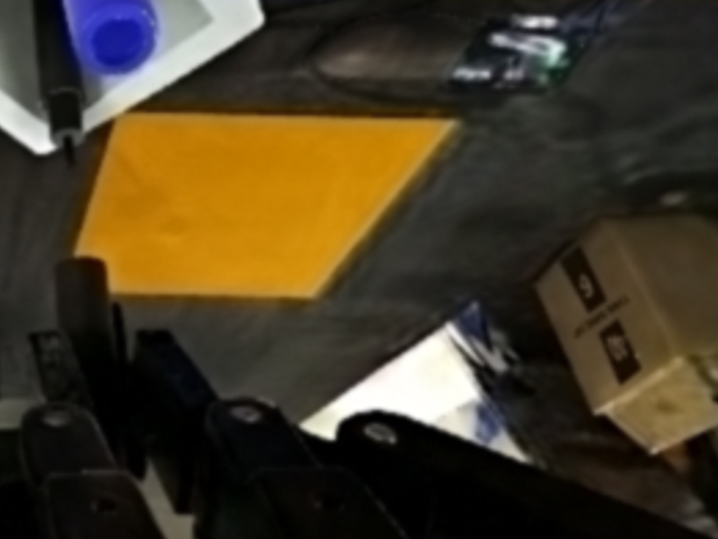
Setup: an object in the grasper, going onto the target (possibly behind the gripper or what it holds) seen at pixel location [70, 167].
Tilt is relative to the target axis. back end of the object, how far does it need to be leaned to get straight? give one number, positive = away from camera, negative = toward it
-9°

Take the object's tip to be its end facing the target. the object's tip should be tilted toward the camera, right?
no

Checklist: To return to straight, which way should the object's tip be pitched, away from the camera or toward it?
The tip should be pitched 9° away from the camera.
